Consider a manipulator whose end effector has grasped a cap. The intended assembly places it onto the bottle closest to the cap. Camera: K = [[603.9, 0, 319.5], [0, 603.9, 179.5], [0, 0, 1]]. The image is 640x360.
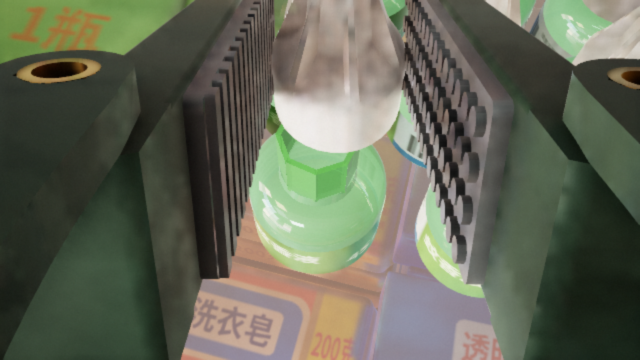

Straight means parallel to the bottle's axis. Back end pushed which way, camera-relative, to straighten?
Away from the camera.

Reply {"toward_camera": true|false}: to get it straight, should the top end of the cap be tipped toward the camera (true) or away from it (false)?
{"toward_camera": false}

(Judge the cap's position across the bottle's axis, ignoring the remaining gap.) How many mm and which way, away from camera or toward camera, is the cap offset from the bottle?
2.8 mm toward the camera.

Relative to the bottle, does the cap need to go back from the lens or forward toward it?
Back from the lens, 2.8 mm.

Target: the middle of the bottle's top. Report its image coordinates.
[318, 136]

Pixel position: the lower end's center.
[337, 97]

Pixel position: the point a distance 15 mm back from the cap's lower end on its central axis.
[338, 56]

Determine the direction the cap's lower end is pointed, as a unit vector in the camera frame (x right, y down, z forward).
[0.01, 0.41, 0.91]

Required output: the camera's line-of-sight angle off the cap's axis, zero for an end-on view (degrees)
32

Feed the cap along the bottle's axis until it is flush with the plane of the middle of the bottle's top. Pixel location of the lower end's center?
[333, 147]
